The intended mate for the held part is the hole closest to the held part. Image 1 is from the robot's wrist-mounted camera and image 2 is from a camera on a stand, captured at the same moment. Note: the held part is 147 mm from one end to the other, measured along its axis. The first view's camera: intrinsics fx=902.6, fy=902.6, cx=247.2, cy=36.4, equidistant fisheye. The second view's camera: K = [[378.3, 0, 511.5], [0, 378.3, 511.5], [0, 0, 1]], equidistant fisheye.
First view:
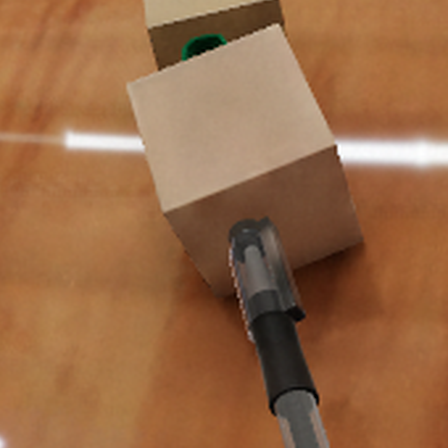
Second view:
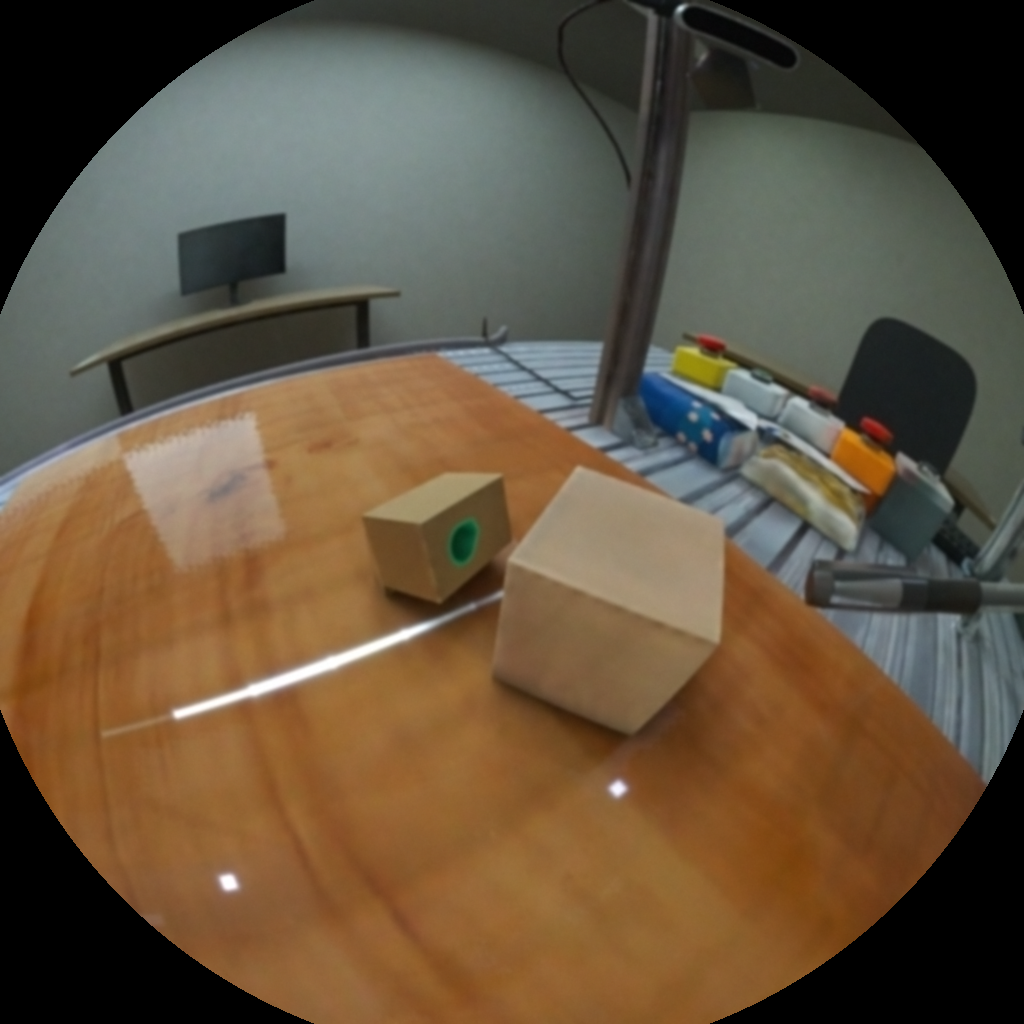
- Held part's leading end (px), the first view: (250, 231)
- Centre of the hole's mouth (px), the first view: (205, 52)
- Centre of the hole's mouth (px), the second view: (464, 541)
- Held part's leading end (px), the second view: (808, 583)
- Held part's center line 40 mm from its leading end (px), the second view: (916, 591)
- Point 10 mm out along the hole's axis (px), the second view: (485, 544)
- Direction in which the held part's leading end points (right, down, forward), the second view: [-0.86, -0.07, 0.50]
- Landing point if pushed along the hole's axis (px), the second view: (464, 541)
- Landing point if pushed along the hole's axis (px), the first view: (205, 52)

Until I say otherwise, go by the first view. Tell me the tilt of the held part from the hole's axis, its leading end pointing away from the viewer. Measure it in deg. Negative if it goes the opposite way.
-0.5

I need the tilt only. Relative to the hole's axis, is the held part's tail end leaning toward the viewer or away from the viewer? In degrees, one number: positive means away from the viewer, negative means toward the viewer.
+0.5

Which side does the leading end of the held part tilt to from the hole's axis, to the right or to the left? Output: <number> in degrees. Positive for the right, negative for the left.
-1.1

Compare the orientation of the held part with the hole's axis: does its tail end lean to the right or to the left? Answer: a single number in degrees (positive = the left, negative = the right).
-1.1
